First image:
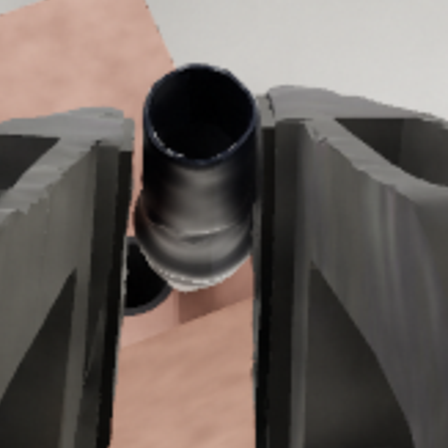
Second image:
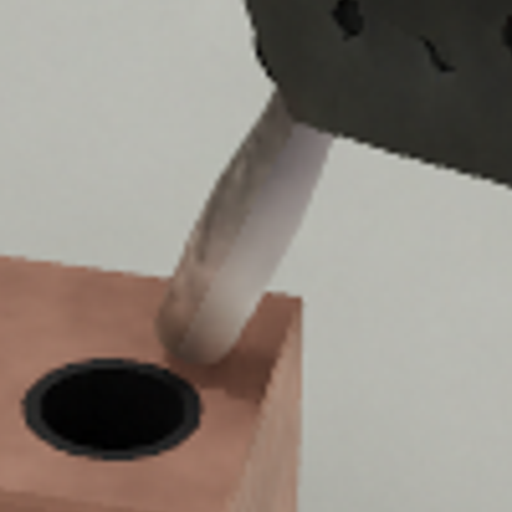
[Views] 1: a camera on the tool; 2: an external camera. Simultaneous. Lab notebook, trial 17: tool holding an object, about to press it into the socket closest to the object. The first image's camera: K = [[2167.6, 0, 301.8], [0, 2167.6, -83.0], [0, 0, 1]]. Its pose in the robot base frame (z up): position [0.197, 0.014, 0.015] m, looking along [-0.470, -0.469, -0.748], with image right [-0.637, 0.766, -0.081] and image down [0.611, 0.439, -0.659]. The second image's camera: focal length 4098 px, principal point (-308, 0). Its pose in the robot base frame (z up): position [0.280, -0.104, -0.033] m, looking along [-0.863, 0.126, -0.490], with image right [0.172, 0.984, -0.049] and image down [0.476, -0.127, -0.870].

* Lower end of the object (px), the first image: (186, 274)
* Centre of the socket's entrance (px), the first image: (130, 275)
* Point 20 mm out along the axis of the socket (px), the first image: (93, 131)
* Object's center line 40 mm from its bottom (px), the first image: (191, 117)
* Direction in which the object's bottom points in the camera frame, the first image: [-0.06, 0.40, 0.91]
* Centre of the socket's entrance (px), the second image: (112, 408)
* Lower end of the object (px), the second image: (185, 348)
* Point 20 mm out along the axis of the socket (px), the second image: (112, 2)
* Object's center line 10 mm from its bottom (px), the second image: (265, 171)
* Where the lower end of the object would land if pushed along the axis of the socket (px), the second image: (185, 362)
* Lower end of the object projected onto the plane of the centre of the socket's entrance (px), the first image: (187, 279)

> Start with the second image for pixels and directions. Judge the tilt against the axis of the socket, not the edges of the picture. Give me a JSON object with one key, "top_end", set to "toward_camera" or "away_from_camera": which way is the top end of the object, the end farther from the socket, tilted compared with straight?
{"top_end": "toward_camera"}

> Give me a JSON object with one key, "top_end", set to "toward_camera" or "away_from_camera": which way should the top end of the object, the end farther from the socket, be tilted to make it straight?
{"top_end": "away_from_camera"}

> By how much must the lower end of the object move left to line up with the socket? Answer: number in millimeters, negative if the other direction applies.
3

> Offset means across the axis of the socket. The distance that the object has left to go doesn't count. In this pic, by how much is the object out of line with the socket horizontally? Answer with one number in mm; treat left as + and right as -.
-3 mm

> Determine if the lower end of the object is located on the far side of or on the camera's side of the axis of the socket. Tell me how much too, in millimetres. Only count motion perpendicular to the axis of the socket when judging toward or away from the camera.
Far side, 4 mm

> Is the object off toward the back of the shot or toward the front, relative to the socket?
Toward the back

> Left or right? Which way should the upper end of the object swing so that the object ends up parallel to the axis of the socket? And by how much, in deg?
Left, 19.0°

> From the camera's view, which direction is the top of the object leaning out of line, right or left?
Right

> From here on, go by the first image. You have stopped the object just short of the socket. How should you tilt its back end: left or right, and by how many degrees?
Left, 3.2°

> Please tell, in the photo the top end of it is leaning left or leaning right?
right
